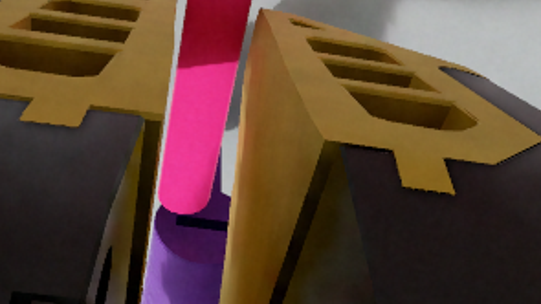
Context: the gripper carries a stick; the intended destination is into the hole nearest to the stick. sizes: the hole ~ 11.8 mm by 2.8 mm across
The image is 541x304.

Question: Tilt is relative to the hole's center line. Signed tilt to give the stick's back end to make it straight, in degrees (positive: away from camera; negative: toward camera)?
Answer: -2°
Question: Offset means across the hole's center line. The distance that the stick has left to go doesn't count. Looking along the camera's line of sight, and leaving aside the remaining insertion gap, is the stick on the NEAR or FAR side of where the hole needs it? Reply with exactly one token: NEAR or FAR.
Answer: NEAR
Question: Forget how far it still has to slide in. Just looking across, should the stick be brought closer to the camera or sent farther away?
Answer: farther away
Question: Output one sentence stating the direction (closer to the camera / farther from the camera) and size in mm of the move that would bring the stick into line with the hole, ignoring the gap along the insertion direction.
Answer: Move it 4.4 mm farther from the camera.
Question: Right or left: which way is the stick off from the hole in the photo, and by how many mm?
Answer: Left, 5.2 mm
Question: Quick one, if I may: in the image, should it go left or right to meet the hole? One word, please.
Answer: right
